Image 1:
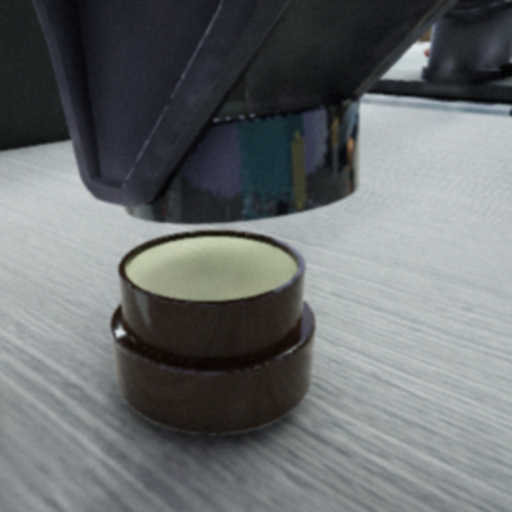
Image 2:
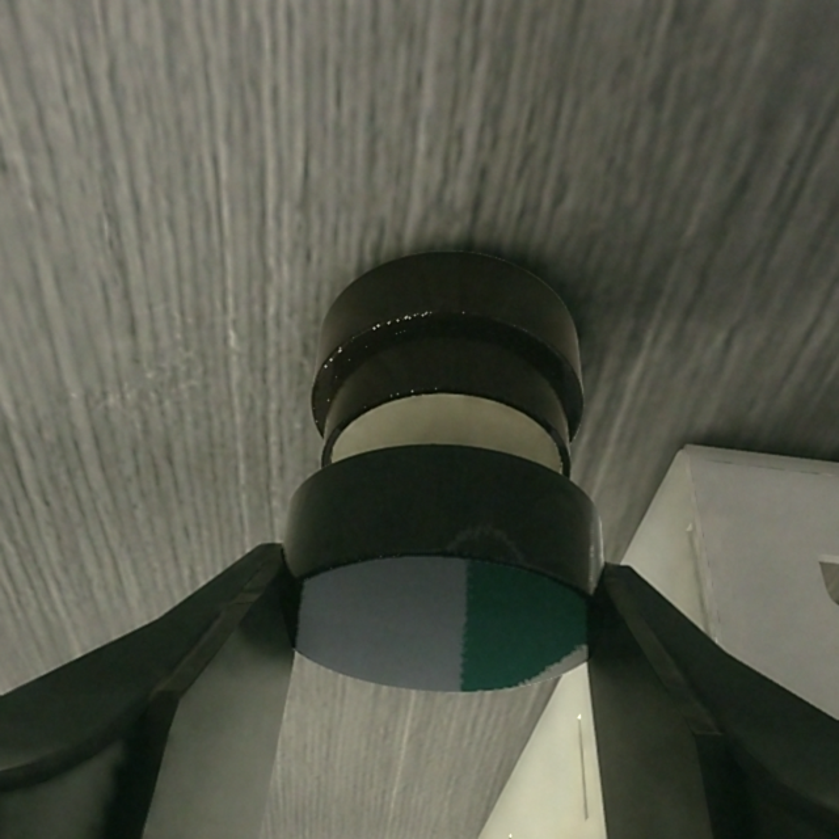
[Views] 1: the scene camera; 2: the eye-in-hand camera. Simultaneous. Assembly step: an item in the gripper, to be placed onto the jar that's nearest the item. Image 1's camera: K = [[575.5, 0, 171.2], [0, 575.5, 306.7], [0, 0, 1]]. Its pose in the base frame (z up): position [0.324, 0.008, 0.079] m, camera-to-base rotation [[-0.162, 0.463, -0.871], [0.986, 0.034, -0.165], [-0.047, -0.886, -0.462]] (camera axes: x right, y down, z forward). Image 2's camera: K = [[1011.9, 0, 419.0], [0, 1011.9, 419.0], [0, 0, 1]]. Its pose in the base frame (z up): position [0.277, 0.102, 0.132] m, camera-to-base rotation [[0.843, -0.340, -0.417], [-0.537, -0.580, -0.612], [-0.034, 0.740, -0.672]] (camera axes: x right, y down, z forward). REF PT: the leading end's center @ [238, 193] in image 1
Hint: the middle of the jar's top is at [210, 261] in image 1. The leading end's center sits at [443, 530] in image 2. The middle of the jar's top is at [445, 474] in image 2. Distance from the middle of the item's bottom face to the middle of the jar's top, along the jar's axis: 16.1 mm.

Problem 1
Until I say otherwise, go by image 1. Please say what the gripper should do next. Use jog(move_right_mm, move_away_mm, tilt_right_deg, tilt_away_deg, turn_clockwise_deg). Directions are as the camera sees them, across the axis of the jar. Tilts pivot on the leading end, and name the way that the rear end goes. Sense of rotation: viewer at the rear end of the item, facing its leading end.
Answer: jog(-5.7, 4.1, 5, -5, 0)
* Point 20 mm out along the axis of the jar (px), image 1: [209, 168]
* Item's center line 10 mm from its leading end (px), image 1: [234, 140]
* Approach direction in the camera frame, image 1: [0.05, 0.89, 0.46]
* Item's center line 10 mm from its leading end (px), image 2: [440, 594]
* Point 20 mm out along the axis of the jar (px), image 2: [443, 580]
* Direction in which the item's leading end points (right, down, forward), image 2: [0.05, -0.81, 0.58]
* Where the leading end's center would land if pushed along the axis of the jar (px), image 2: [444, 445]
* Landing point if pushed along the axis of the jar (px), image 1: [237, 268]
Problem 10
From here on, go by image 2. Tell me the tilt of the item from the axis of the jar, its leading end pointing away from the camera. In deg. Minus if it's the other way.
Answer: -7
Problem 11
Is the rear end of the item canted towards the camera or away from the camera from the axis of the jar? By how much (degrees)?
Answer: 7° away
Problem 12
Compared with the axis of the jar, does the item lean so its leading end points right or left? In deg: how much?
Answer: 1° right
